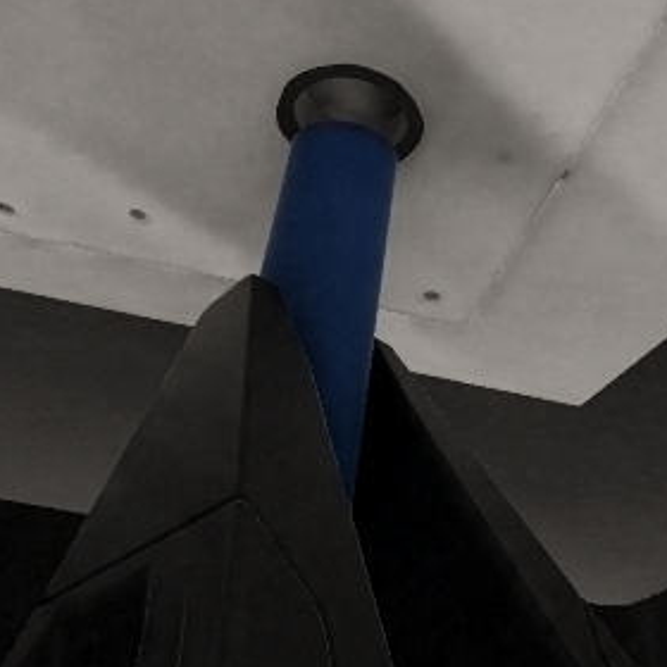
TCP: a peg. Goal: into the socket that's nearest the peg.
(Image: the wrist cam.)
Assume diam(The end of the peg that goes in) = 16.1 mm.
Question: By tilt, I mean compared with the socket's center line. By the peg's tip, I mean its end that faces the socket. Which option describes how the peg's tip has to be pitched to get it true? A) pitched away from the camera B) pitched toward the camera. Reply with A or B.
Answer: A
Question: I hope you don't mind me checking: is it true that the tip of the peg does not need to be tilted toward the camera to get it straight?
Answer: Yes
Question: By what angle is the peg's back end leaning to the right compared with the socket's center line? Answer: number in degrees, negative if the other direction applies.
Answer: 1.3
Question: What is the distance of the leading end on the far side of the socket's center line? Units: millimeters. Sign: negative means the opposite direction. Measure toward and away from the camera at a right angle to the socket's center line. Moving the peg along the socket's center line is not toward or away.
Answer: 2
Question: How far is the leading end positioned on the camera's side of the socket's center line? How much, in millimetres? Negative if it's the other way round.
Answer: -2
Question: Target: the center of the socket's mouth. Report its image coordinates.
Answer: (349, 122)
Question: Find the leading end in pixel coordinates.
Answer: (344, 152)
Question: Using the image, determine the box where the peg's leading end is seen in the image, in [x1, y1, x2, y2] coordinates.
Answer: [291, 116, 397, 183]
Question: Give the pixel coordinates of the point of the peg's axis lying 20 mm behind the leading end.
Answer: (321, 272)
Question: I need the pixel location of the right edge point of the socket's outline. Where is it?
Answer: (405, 134)
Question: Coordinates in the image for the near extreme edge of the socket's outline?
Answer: (358, 78)
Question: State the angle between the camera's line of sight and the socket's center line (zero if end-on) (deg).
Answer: 45.3
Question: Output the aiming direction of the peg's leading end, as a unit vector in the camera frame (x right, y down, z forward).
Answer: [0.16, -0.85, 0.50]
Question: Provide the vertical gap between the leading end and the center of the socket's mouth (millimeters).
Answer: 4
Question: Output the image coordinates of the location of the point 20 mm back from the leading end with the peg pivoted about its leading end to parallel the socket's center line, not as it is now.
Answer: (320, 264)
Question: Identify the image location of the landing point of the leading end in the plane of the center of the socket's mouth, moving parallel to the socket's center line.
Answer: (348, 133)
